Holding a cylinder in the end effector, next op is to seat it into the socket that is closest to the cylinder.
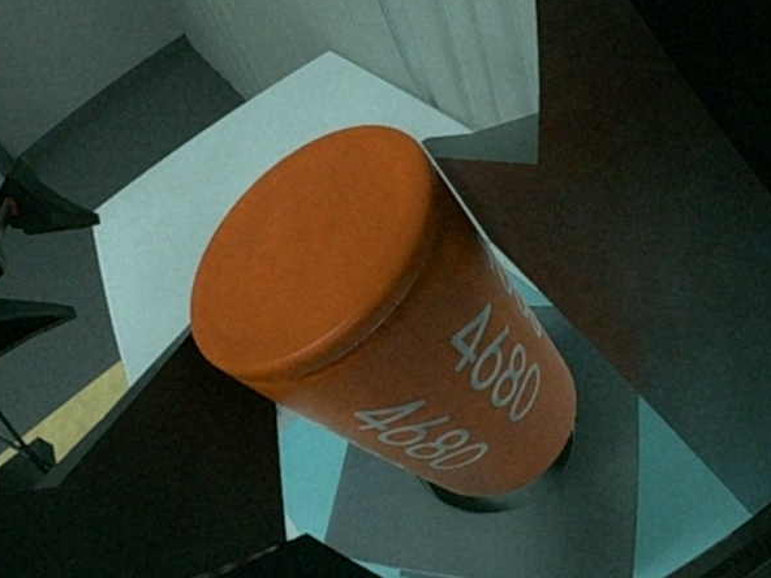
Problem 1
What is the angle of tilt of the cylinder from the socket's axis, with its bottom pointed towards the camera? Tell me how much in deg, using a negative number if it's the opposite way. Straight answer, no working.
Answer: 5
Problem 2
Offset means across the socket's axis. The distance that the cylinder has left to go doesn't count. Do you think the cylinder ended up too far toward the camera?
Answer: Yes
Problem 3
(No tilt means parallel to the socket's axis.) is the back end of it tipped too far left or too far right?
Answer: left
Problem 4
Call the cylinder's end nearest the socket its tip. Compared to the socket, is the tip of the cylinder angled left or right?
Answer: Right.
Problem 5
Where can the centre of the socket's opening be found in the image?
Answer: (489, 431)
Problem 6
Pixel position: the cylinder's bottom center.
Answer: (490, 411)
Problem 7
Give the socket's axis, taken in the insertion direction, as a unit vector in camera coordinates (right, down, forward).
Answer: [0.27, 0.66, 0.70]
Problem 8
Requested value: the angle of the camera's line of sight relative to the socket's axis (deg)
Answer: 19°
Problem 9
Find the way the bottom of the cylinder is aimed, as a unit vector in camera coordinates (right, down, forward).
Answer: [0.49, 0.61, 0.62]
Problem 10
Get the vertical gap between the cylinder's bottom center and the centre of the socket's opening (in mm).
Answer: 23.6 mm
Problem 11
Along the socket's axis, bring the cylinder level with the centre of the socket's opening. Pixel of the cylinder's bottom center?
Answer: (499, 437)
